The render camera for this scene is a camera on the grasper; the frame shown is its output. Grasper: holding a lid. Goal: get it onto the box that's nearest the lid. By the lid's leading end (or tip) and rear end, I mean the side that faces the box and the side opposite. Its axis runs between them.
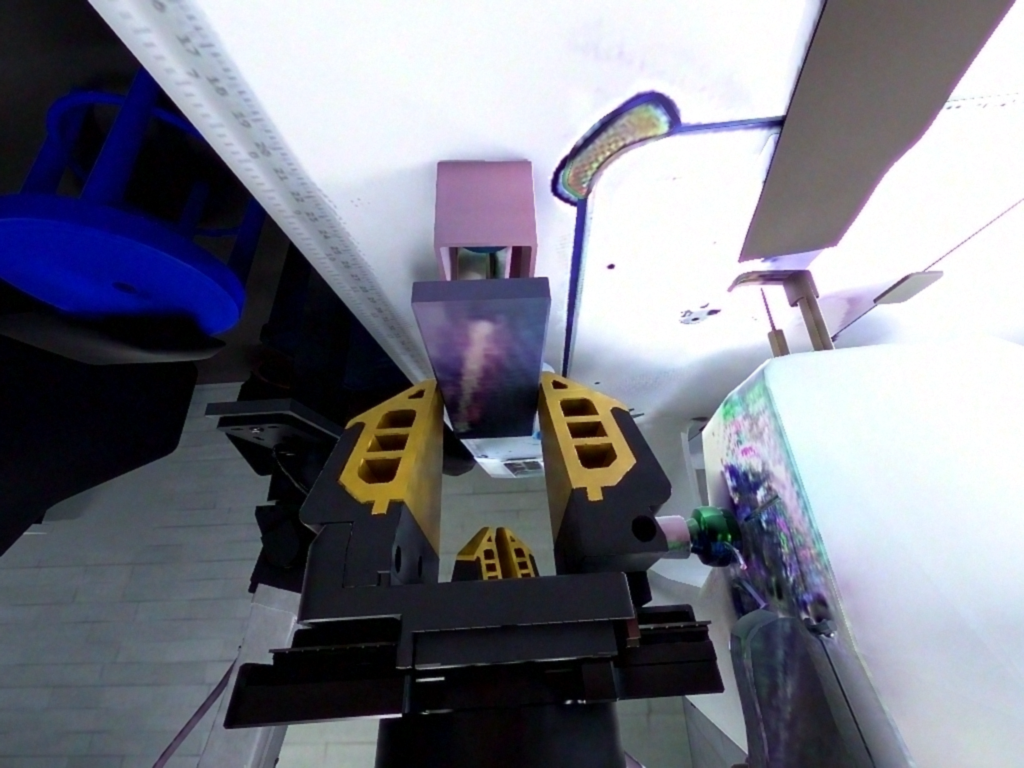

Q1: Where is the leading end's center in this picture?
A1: (489, 371)
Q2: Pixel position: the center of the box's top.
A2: (489, 319)
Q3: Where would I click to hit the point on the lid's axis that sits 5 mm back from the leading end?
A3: (489, 383)
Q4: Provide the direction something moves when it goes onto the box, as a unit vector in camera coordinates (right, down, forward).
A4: [-0.03, -0.93, 0.37]
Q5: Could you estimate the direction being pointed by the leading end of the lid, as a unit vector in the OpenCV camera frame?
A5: [-0.05, -0.88, 0.48]
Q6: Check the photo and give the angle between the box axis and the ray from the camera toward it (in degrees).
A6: 59°
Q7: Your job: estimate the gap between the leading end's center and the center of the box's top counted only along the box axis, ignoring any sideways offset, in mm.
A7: 28.3 mm
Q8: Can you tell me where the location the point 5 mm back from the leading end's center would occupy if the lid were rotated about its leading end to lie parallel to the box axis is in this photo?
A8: (489, 384)
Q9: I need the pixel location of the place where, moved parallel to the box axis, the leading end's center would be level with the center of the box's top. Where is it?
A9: (488, 306)
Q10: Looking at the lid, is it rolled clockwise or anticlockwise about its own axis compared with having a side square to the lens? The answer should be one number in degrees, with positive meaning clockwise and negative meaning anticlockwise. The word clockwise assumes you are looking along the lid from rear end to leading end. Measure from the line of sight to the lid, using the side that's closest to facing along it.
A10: -2
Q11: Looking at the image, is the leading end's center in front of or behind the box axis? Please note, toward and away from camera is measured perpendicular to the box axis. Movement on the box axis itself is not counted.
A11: in front
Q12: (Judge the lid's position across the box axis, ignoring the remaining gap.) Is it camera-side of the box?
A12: Yes.
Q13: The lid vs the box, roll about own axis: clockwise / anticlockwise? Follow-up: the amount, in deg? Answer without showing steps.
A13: anticlockwise, 1°
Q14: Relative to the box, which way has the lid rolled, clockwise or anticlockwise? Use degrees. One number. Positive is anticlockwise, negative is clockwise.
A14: 1
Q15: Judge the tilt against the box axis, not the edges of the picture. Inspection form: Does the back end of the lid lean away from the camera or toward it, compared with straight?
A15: The back end leans 7° toward the camera.
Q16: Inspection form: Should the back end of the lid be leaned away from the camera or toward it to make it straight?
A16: The back end should be leaned 7° away from the camera.
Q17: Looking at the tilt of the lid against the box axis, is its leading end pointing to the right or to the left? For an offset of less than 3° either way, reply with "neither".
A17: neither
